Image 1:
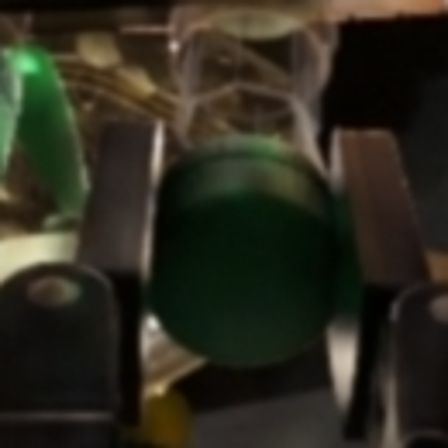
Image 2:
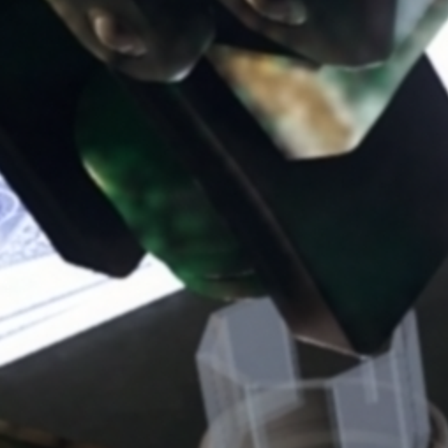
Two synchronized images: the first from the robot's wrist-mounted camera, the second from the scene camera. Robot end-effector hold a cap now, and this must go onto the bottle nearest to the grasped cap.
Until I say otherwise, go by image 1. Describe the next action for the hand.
Tilt the cap's tail end 2° left and 25° away from the camera, pivoting on its leading end. Then slide it straight on.

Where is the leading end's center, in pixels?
(242, 218)

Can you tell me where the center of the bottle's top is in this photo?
(245, 131)

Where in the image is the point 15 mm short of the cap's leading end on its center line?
(243, 276)

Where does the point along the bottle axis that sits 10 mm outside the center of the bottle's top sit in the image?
(241, 187)

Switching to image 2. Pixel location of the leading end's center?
(280, 193)

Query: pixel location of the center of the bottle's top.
(305, 333)

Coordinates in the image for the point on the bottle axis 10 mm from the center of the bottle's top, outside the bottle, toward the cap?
(291, 243)

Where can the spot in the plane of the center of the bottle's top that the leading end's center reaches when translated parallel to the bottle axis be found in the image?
(303, 332)

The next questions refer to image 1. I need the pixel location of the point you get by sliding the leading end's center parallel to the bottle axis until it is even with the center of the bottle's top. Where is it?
(247, 131)
